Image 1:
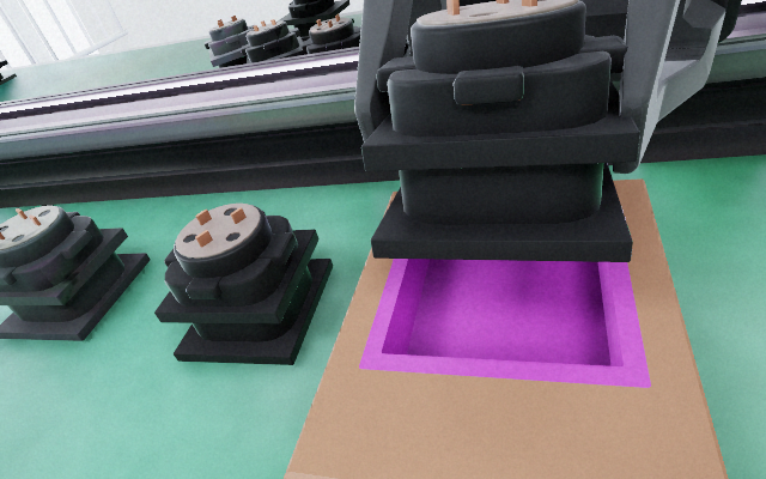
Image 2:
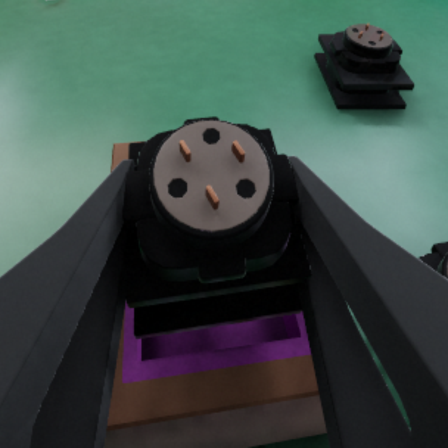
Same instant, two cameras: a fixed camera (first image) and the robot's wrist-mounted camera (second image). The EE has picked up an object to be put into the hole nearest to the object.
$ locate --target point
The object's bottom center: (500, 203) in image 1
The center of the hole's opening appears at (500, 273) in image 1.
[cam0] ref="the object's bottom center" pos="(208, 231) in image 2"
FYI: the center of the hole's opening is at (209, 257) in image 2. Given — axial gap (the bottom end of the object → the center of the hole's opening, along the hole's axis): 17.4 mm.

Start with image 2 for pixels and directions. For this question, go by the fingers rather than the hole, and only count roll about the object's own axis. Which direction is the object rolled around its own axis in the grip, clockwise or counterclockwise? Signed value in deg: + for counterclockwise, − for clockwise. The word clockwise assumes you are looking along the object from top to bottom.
6.4

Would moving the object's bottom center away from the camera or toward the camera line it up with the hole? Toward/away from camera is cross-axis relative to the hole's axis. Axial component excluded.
away

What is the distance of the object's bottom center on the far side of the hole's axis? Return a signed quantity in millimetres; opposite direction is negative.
-1.8

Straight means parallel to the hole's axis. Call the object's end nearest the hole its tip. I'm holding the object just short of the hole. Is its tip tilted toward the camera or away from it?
Away from the camera.

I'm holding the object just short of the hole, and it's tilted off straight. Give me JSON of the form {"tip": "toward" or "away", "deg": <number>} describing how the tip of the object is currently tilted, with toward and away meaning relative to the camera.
{"tip": "away", "deg": 10.4}
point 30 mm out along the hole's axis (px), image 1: (488, 152)
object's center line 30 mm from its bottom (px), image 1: (495, 44)
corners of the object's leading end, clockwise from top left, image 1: (421, 166), (600, 159), (631, 263), (372, 259)
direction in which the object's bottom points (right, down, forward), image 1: [0.14, 0.87, 0.47]
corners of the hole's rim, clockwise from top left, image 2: (140, 197), (259, 185), (301, 337), (137, 361)
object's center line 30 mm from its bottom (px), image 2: (210, 181)
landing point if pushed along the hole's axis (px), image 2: (206, 263)
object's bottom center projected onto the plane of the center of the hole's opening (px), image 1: (506, 268)
